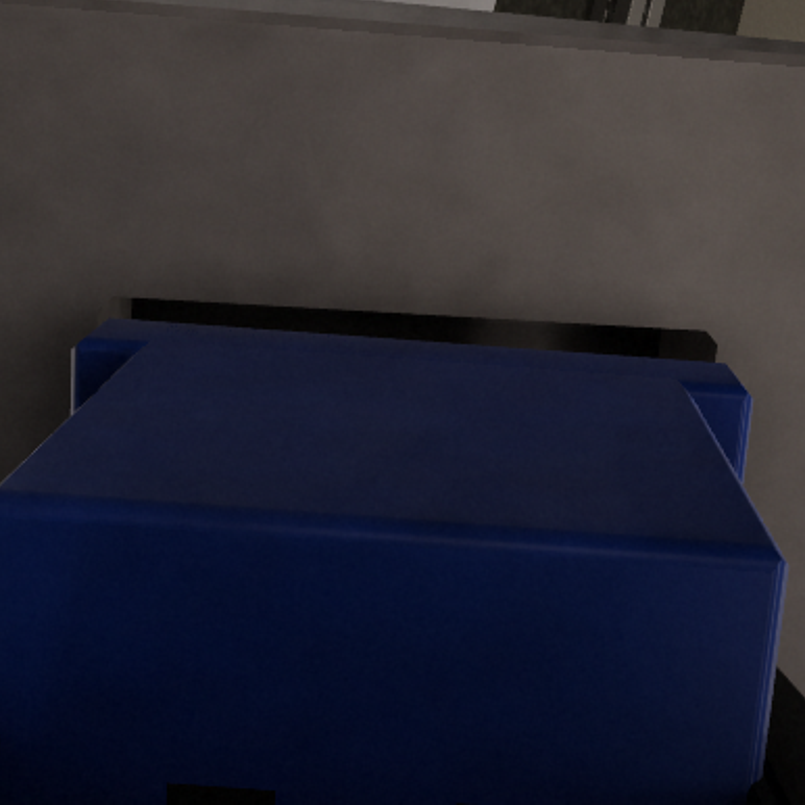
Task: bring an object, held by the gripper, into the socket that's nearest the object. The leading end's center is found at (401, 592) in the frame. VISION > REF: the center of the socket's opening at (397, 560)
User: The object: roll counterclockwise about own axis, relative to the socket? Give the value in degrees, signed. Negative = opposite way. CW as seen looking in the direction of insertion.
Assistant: +0.4
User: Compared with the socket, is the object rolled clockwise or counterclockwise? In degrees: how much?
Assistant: 0.4 deg counterclockwise
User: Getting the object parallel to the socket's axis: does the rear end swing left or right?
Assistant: right
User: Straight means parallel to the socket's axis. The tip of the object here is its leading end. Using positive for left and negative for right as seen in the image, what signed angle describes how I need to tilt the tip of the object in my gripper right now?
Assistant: 5.2°
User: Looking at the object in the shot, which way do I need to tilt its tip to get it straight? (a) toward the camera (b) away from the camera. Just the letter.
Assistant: a
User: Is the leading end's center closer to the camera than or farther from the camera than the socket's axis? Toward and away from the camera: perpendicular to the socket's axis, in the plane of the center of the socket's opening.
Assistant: closer
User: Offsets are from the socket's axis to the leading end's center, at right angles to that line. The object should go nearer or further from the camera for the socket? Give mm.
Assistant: Further, 0.9 mm.
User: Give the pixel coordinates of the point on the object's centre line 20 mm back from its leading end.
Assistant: (386, 702)
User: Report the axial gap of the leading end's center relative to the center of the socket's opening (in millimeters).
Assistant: 8.5
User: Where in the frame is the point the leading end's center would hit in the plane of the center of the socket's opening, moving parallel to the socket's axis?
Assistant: (397, 552)
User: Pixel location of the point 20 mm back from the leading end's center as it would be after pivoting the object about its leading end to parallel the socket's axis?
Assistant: (412, 712)
